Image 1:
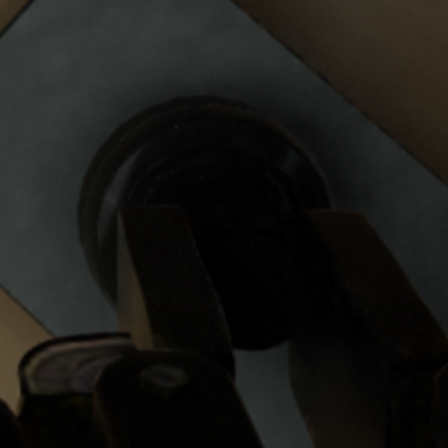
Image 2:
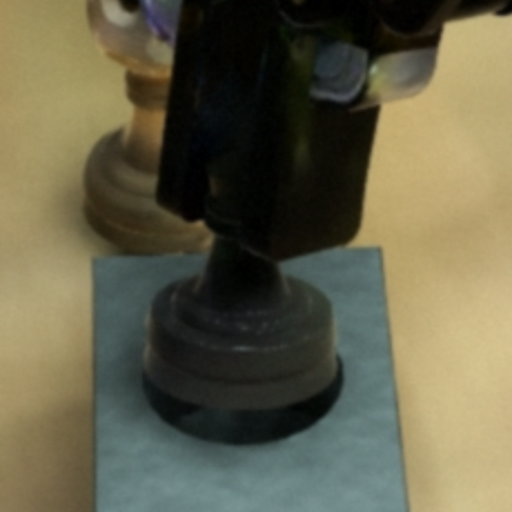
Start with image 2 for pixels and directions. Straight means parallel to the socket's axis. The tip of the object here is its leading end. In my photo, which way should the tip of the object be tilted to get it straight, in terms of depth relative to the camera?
Away from the camera

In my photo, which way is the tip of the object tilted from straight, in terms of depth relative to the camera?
Toward the camera

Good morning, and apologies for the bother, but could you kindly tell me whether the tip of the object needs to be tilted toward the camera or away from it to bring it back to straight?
Away

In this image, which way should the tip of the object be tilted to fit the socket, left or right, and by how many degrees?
Right, 2 degrees

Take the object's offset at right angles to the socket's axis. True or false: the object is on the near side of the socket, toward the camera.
True

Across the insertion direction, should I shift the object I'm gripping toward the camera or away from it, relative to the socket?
I should shift it away from the camera.

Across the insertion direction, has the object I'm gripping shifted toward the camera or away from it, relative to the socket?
It has shifted toward the camera.
